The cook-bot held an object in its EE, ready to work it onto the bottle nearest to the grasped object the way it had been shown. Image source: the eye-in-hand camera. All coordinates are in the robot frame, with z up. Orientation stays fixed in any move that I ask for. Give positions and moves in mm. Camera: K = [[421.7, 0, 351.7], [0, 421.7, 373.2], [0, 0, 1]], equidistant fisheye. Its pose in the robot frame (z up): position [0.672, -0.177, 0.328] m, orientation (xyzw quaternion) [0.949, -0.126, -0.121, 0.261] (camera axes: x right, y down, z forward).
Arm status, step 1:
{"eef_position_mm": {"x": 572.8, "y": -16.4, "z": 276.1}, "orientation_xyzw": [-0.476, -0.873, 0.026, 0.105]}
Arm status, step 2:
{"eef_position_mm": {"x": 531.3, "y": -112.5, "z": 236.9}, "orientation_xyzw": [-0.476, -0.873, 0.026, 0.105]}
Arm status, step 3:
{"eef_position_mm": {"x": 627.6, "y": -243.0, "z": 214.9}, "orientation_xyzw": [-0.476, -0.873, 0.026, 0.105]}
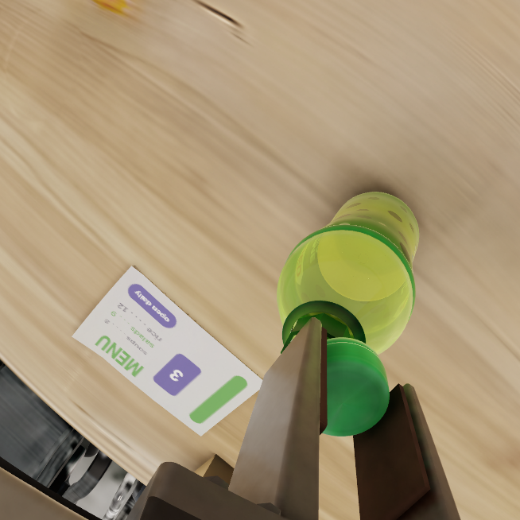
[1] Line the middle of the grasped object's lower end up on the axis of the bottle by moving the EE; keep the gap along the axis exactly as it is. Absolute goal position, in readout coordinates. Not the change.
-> {"x": 618.4, "y": -237.5, "z": 214.9}
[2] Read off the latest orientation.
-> [-0.476, -0.873, 0.026, 0.105]
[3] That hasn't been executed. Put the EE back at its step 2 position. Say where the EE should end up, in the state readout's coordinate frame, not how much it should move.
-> {"x": 531.3, "y": -112.5, "z": 236.9}
